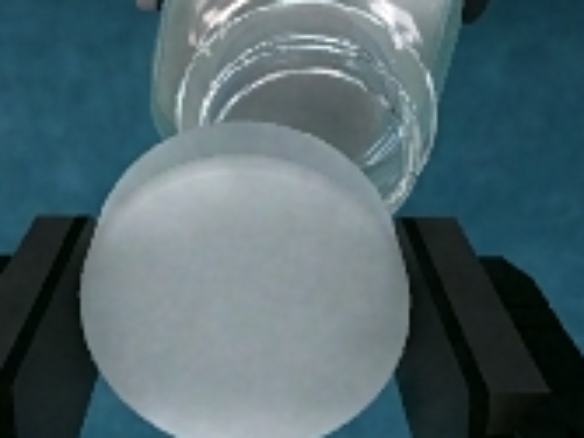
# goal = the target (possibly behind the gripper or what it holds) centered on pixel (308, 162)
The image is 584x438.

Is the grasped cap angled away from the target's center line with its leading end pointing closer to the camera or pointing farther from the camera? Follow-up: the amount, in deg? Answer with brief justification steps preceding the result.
Leading end at (244, 264)
10 mm back along its center line: (243, 307)
If it were straight, that would be at (242, 316)
The difference has a component of 8.8 px closer to the camera
At about 6.94 px/mm, that's 8.8 / 6.94 = 1.3 mm
Its tail end leans asin(1.3 / 10) = 7° that way, so its leading end points farther from the camera
Answer: Farther, 7 degrees
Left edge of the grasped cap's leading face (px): (94, 265)
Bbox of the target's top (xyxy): [205, 67, 414, 249]
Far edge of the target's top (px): (308, 250)
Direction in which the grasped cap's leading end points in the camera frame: [0.06, -0.25, 0.97]
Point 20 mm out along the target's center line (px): (314, 238)
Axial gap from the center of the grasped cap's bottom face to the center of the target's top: 26.0 mm
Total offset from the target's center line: 9.2 mm
